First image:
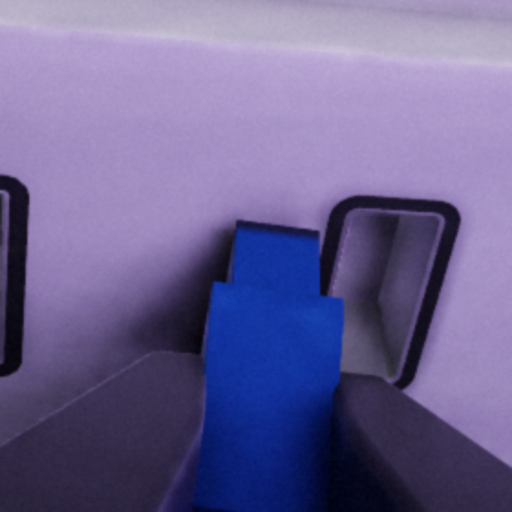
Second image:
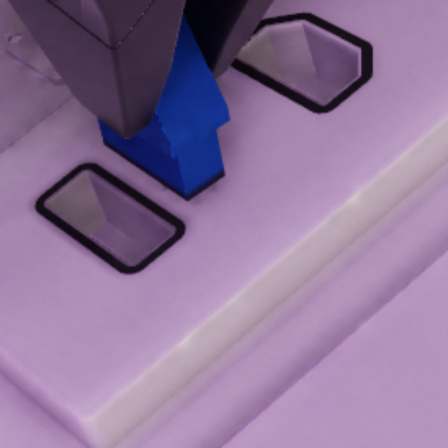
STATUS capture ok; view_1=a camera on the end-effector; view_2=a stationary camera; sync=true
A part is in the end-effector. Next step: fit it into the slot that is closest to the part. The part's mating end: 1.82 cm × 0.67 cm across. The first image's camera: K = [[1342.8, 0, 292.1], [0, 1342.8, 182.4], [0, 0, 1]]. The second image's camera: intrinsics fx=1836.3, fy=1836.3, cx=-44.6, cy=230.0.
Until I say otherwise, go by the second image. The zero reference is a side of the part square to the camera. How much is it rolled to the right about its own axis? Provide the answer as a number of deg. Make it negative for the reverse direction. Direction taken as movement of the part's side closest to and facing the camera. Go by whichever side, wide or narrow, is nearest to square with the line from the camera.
31
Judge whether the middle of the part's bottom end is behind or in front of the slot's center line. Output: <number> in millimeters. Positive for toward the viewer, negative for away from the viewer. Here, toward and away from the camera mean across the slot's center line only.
-3.4
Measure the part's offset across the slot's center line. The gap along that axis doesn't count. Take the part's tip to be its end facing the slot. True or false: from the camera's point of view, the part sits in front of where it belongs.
False
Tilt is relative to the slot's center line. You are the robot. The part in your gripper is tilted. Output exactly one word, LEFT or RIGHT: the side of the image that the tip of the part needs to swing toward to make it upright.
RIGHT
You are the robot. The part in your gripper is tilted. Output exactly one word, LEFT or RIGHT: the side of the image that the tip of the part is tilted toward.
LEFT
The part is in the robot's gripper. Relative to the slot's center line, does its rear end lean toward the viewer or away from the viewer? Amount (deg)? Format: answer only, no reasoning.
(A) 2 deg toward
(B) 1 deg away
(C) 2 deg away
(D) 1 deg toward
C
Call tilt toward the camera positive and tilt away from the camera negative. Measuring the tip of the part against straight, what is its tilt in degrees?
+2°
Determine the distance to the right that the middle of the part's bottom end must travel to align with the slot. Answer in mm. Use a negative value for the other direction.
-9.8
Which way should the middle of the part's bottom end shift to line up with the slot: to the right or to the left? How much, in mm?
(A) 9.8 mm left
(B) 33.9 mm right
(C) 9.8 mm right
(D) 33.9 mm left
A
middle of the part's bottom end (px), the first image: (261, 309)
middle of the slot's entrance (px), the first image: (374, 301)
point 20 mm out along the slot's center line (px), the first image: (410, 482)
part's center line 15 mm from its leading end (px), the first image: (255, 443)
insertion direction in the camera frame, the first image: [-0.09, -0.62, 0.78]
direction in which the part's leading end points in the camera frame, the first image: [0.01, -0.59, 0.81]
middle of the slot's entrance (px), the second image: (108, 216)
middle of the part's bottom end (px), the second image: (163, 159)
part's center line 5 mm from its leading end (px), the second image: (157, 131)
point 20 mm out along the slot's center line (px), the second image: (64, 112)
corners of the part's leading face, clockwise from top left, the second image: (103, 144), (140, 119), (226, 175), (187, 201)
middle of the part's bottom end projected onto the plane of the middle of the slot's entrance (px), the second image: (169, 174)
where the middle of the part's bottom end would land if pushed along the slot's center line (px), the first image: (259, 285)
